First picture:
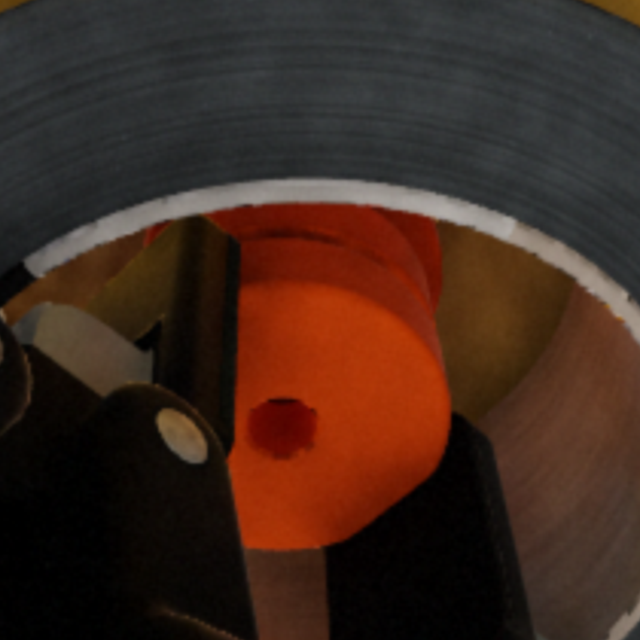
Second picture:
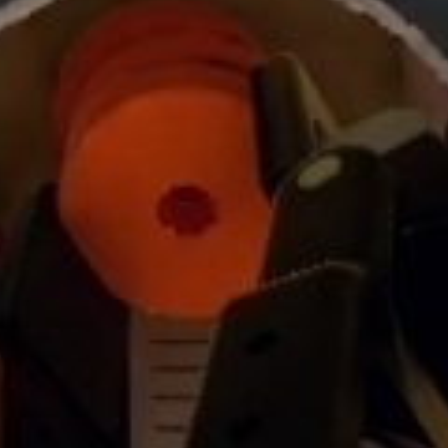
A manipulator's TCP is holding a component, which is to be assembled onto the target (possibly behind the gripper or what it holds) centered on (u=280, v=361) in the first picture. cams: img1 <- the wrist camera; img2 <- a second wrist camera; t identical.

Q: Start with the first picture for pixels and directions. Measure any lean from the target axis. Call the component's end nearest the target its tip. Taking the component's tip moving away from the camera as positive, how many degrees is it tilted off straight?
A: 3°
